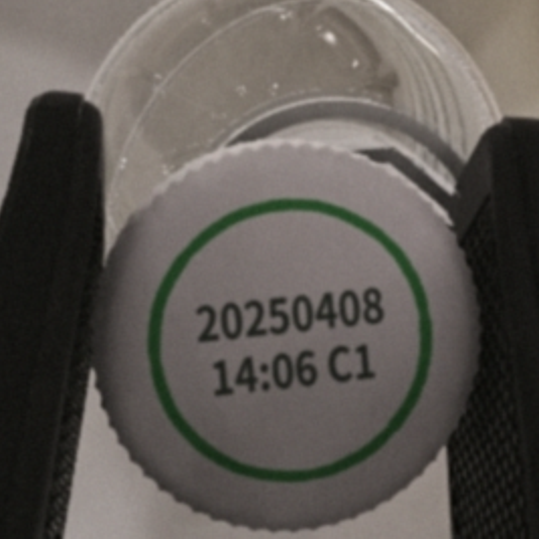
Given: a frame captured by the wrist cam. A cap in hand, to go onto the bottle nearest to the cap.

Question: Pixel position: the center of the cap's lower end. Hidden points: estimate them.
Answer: (279, 317)
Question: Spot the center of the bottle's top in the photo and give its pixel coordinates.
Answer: (351, 284)
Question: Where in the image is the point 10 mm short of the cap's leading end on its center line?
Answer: (288, 333)
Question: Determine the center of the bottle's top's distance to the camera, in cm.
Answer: 13.5 cm
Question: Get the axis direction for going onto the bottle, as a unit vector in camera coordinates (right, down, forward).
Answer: [-0.17, -0.09, 0.98]
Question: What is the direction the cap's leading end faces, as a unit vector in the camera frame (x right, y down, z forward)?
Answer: [-0.17, -0.01, 0.99]
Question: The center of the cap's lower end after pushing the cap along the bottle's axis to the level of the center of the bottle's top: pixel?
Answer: (276, 310)
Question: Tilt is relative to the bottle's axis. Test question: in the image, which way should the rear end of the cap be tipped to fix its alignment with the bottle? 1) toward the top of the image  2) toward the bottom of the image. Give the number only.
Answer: 2
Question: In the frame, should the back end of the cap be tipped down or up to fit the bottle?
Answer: down
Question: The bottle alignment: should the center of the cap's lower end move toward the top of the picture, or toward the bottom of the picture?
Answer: Up
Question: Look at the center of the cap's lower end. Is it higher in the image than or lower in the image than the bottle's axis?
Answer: Lower
